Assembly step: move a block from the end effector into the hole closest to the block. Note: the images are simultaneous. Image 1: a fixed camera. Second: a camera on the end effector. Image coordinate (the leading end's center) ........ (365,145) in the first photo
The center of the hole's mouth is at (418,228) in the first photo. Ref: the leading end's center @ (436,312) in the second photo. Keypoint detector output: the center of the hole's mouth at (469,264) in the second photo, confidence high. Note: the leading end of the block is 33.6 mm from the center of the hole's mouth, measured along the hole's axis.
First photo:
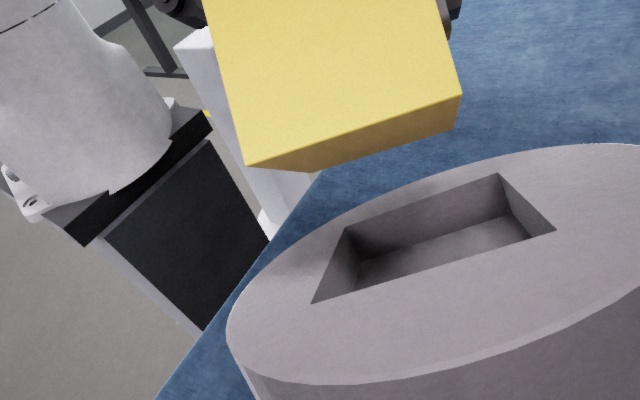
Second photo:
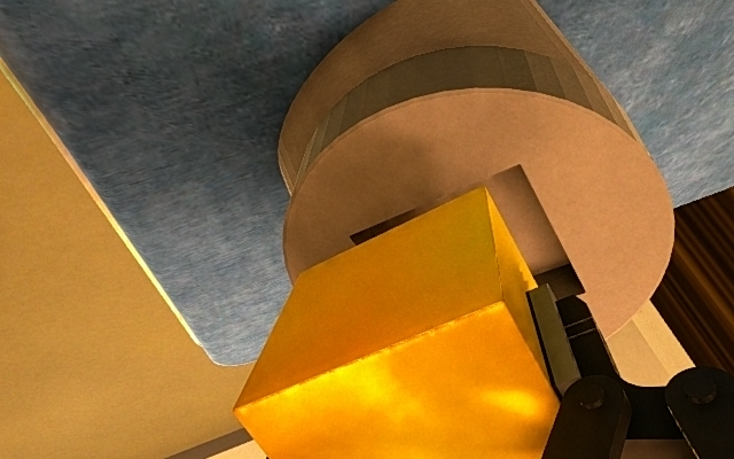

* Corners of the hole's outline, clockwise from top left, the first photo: (345,226), (497,172), (557,230), (309,304)
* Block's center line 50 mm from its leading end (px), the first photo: (331,22)
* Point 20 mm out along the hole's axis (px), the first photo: (397,177)
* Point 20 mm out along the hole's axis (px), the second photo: (473,301)
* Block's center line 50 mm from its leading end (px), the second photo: (432,413)
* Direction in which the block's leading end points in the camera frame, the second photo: [0.13, -0.41, 0.90]
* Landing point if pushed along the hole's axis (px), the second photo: (435,248)
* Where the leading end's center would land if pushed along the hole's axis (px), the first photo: (397,222)
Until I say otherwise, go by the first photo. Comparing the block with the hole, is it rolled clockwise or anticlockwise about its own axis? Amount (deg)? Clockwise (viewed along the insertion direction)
Anticlockwise, 1 degree
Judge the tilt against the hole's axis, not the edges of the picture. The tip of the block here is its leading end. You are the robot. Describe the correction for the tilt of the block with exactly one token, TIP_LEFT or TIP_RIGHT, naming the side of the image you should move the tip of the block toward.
TIP_RIGHT
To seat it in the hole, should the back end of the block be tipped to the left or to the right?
left
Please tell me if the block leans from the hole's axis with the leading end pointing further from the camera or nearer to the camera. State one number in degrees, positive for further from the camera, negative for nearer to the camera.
-14
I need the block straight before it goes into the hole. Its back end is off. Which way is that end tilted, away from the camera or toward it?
Away from the camera.
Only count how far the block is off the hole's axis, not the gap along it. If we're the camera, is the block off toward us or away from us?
away from us
